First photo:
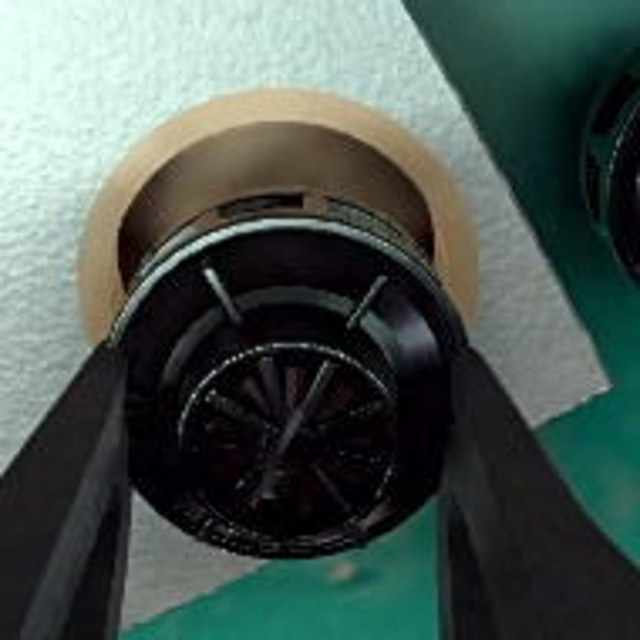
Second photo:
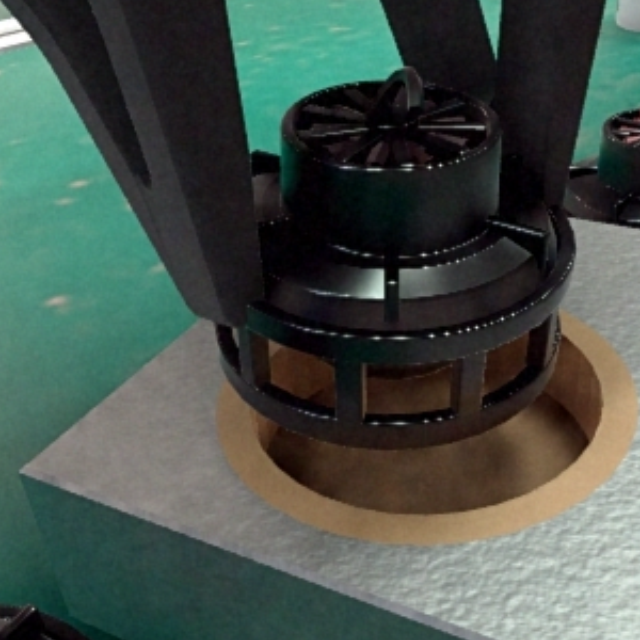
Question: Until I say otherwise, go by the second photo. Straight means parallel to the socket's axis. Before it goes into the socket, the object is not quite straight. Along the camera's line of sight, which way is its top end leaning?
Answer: Toward the camera
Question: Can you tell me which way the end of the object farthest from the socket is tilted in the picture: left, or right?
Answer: Right
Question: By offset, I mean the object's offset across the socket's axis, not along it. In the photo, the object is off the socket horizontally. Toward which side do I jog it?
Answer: The right side
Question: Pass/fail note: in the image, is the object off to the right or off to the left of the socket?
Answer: Off to the left
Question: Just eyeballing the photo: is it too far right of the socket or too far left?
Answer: It's too far left.
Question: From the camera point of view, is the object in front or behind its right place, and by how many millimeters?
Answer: Behind, 5 mm
